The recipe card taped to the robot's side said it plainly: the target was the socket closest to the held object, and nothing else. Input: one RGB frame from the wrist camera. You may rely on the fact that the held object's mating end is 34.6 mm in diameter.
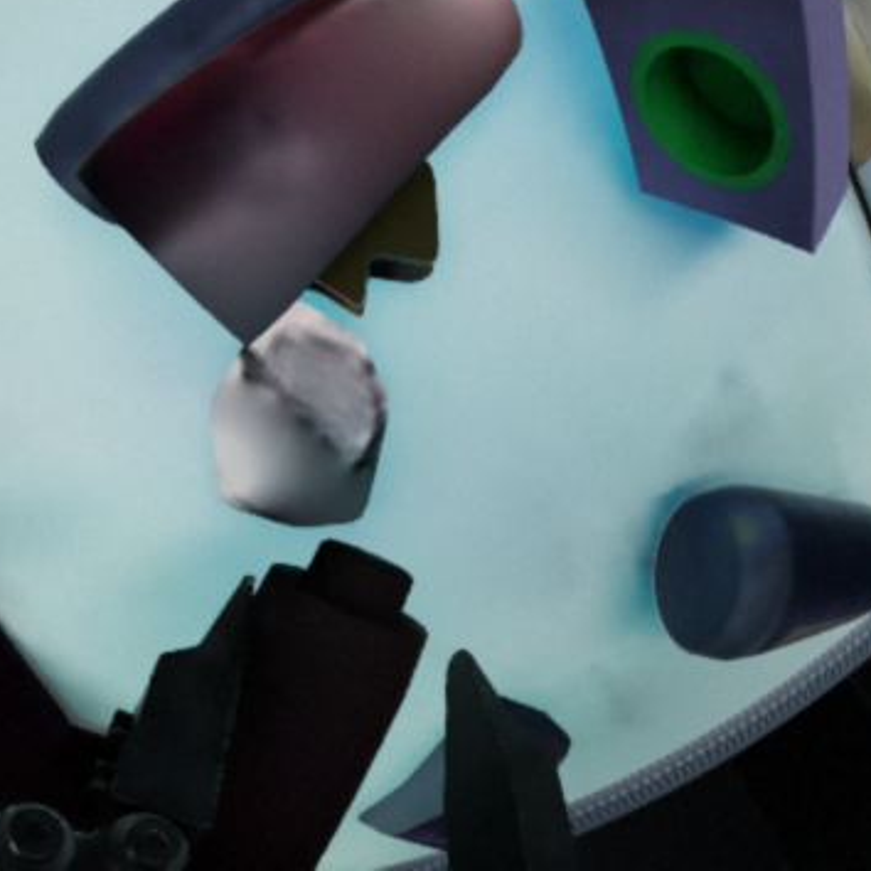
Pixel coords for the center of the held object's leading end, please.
x=369, y=556
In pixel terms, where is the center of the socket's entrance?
x=707, y=113
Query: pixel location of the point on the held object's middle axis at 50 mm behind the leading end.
x=265, y=773
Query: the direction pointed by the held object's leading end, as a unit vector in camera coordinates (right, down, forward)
[0.40, -0.91, 0.10]
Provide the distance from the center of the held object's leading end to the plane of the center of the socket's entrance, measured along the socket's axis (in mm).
127 mm
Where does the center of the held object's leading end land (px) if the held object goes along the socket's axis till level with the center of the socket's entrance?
x=732, y=152
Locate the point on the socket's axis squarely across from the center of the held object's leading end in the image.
x=327, y=516
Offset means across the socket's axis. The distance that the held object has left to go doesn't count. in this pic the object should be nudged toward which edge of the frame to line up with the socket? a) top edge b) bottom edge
a
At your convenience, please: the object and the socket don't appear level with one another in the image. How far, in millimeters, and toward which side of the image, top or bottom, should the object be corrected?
Toward the top, 11 mm
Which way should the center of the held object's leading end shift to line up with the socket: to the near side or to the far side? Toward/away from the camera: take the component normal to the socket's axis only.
near side
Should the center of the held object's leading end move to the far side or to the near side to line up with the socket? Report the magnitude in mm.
near side, 4 mm
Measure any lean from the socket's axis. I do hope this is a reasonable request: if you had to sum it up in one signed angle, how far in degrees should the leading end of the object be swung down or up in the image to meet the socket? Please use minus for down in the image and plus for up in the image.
-23°
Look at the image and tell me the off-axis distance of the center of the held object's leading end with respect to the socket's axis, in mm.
12 mm
